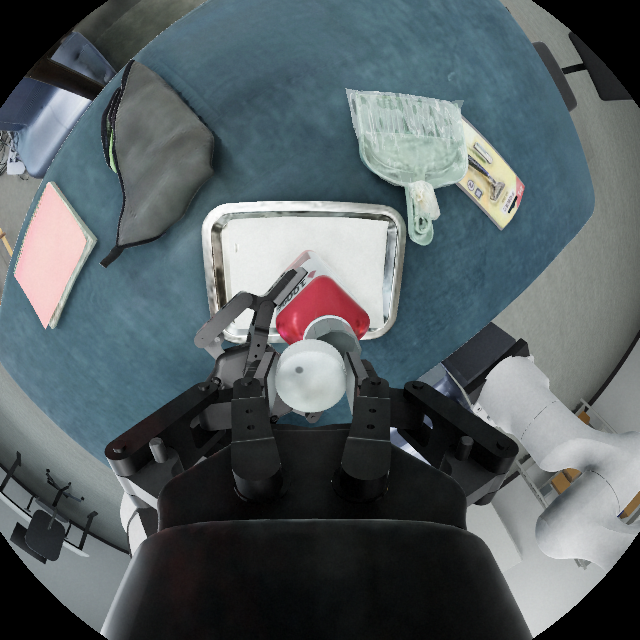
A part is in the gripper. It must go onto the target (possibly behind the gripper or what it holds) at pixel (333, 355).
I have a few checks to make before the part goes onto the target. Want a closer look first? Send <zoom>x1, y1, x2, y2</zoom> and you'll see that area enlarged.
<zoom>220, 260, 380, 420</zoom>
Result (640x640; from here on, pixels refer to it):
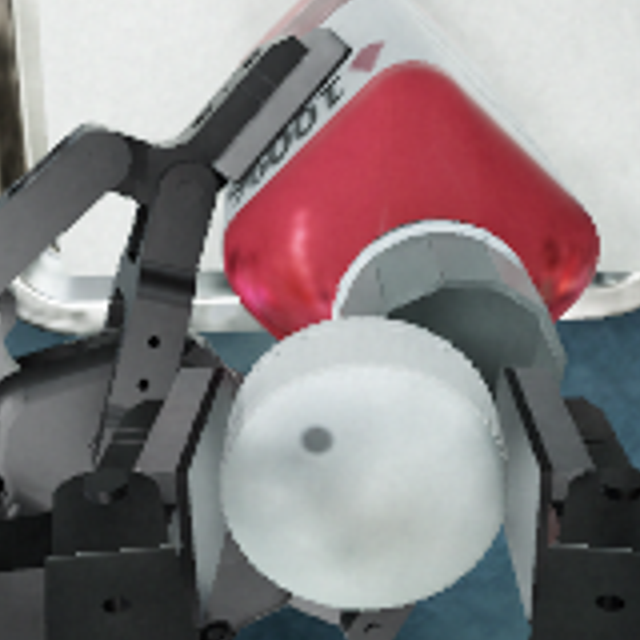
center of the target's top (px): (455, 380)
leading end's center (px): (363, 438)
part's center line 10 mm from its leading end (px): (364, 471)
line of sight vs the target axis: 34 deg
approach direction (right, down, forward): [-0.12, -0.42, 0.90]
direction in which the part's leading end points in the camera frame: [-0.05, -0.31, 0.95]
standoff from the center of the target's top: 3.9 mm
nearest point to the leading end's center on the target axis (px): (459, 393)
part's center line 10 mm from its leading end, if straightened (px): (369, 477)
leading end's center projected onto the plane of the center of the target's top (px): (361, 423)
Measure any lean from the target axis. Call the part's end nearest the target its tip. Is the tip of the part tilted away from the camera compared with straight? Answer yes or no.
yes
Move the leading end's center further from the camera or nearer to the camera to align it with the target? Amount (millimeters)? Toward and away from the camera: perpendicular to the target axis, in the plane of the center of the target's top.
4.2 mm nearer
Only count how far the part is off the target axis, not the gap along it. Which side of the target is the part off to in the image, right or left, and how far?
Left, 15.7 mm
